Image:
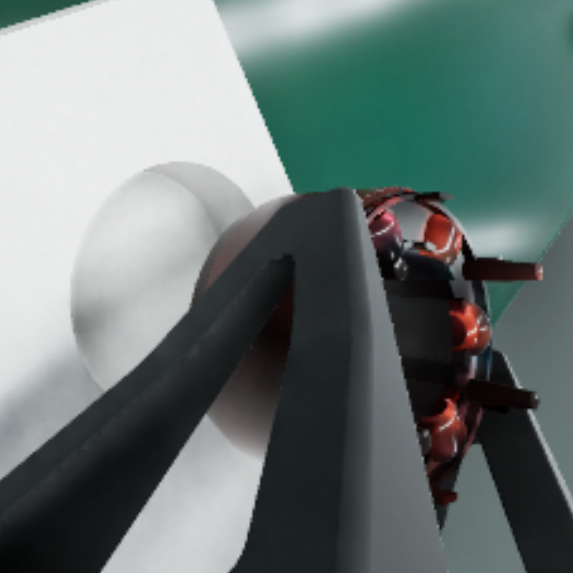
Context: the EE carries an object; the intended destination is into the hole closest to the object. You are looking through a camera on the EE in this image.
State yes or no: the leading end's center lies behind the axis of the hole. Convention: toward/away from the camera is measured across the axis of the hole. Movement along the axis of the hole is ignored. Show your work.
Leading end at [283, 320], hole at [184, 282]
Gap along the axis ≈ 18.1 mm
Pushed straight in, it lands at [225, 315]
Its miss has a component of 43.3 px away from the viewer
Scale that way ≈ 3.75 px/mm
Offset = 43.3 / 3.75 = 11.5 mm
=> Yes

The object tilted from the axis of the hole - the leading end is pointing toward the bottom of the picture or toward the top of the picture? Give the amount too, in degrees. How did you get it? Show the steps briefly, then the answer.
Leading end at [283, 320]
30 mm back along its center line: [407, 334]
If it were straight, that would be at [408, 331]
The difference has a component of 3.4 px toward the bottom of the picture
At about 6.37 px/mm, that's 3.4 / 6.37 = 0.5 mm
Its rear end leans asin(0.5 / 30) = 1° that way, so its leading end points toward the top of the picture
=> 1° up

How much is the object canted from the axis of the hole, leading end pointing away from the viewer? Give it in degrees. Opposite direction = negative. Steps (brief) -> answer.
Leading end at [283, 320]
30 mm back along its center line: [407, 334]
If it were straight, that would be at [408, 331]
The difference has a component of 0.8 px toward the viewer
At about 3.47 px/mm, that's 0.8 / 3.47 = 0.2 mm
Its rear end leans asin(0.2 / 30) = 0° that way
=> 0

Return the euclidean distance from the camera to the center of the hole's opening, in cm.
14.1 cm

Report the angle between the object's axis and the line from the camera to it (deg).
44
